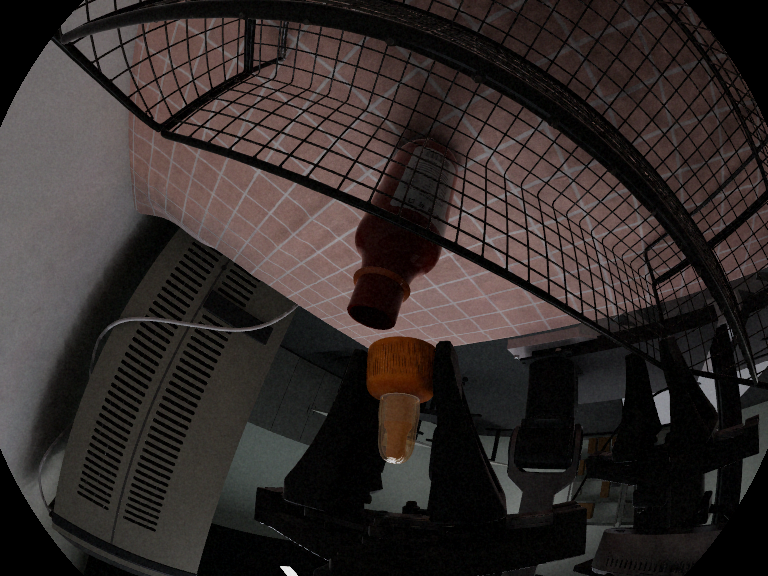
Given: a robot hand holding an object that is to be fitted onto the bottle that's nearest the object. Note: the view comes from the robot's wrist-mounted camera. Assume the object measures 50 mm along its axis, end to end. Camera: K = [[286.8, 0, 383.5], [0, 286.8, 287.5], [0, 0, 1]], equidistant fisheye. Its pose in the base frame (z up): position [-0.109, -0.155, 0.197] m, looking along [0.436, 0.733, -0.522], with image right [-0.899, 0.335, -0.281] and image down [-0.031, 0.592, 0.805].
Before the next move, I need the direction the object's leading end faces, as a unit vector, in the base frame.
[0.20, 0.05, -0.98]
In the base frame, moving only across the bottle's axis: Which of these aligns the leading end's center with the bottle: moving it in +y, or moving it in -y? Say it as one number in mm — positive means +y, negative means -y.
-8
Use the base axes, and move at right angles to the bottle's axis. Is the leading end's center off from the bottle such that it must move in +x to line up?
Yes
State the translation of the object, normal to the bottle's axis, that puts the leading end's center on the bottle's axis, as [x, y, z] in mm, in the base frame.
[17.9, -8.2, 0.0]
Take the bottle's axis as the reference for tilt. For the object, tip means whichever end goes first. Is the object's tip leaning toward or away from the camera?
It's leaning away from the camera.
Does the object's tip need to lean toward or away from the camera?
It needs to lean toward the camera.
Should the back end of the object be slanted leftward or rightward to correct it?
It should be slanted leftward.
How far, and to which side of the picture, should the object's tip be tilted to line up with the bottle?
9° to the right
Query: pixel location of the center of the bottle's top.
[370, 317]
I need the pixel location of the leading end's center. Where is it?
[403, 353]
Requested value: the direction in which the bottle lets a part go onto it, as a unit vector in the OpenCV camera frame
[0.28, -0.81, 0.52]
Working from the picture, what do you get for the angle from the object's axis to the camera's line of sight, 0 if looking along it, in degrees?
63°
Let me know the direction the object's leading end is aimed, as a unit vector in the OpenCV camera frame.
[0.11, -0.77, 0.63]
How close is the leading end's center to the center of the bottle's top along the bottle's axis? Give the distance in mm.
13 mm
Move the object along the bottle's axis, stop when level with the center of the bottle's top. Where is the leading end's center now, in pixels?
[410, 329]
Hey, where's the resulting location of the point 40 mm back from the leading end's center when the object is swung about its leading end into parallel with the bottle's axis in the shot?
[378, 438]
